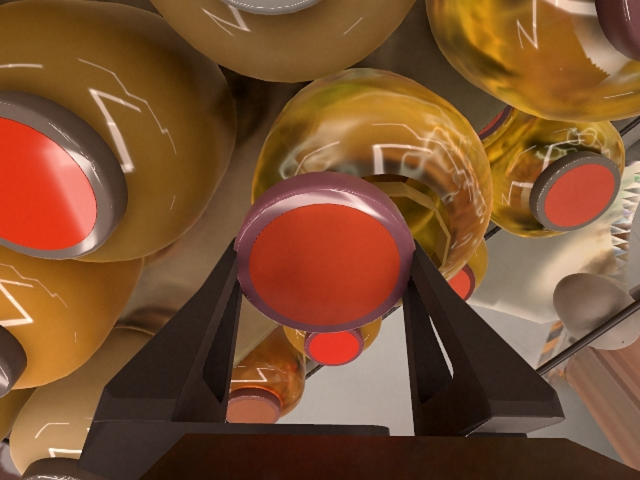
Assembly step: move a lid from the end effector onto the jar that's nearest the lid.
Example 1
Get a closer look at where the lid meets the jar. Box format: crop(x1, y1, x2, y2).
crop(130, 60, 510, 440)
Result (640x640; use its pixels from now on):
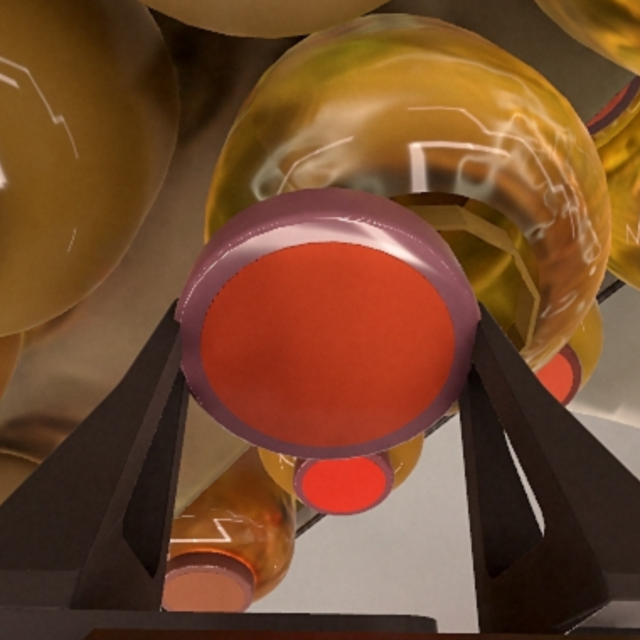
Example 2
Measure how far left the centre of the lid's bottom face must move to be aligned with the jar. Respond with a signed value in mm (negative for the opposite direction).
-25
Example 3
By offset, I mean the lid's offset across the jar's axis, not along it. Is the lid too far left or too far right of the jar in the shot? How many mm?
Left, 25 mm
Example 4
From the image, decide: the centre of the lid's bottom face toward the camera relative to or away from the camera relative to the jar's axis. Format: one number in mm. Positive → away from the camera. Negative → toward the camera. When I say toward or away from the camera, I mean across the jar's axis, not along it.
-12
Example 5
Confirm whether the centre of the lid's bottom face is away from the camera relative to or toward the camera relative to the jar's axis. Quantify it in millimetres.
Toward, 12 mm
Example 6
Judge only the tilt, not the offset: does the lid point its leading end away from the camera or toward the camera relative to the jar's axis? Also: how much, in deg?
Away, 1 deg
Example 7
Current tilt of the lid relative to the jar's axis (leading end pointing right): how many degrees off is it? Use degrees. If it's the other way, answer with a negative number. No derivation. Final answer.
0
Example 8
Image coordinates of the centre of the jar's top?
(425, 326)
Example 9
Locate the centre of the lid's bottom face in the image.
(326, 320)
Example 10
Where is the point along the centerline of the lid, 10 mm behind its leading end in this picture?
(327, 343)
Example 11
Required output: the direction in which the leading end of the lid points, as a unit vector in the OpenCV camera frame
[-0.02, -0.53, 0.85]
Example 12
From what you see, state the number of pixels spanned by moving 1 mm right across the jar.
3.7
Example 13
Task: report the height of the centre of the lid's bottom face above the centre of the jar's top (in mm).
8 mm
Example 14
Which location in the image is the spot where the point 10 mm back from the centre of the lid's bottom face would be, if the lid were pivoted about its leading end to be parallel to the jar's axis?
(327, 343)
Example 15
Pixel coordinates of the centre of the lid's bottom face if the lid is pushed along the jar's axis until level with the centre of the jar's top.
(325, 304)
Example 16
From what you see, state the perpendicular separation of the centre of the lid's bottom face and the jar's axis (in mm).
28 mm
